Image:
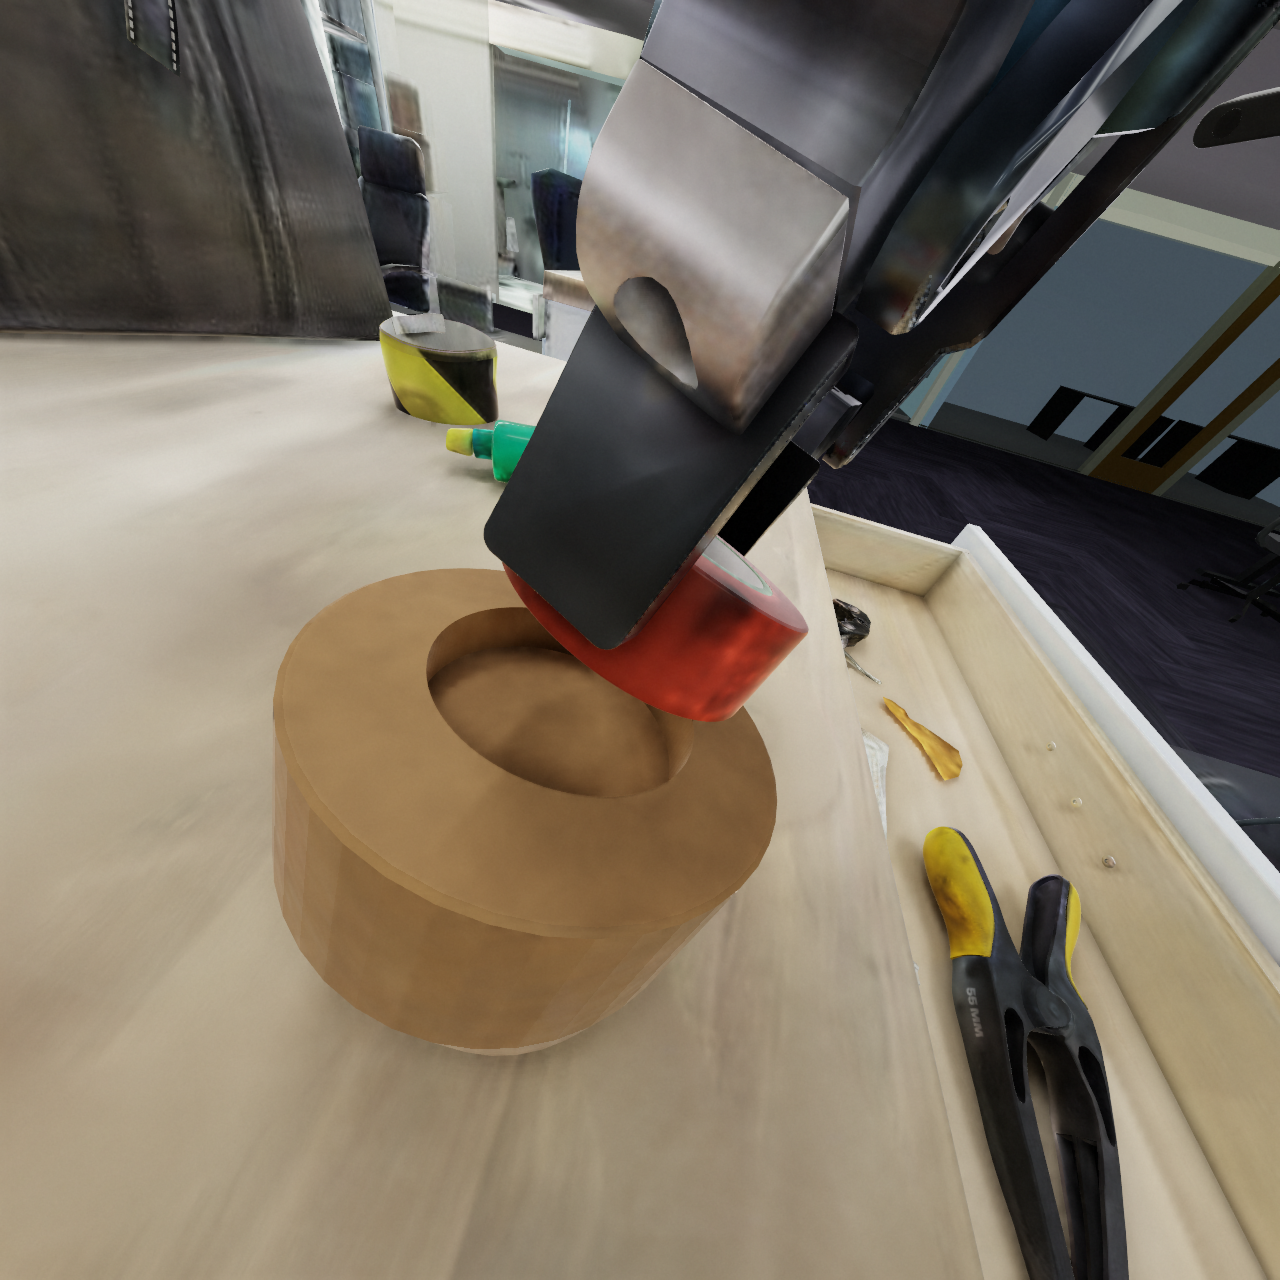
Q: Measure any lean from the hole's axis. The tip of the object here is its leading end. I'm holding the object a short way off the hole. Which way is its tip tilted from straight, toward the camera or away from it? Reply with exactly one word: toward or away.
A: toward
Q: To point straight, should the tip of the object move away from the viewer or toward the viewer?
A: away
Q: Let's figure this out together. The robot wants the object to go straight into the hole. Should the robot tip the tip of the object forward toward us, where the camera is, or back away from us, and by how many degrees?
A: Back away from us, 3 degrees.
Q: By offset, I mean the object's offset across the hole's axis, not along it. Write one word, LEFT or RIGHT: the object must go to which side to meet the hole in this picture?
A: LEFT
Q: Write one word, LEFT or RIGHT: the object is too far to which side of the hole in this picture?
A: RIGHT
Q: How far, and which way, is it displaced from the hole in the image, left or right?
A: 4 mm right
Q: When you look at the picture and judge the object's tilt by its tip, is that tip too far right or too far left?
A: The tip is too far left.
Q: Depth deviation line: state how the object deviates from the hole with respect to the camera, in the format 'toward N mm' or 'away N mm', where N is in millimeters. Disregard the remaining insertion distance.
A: away 3 mm
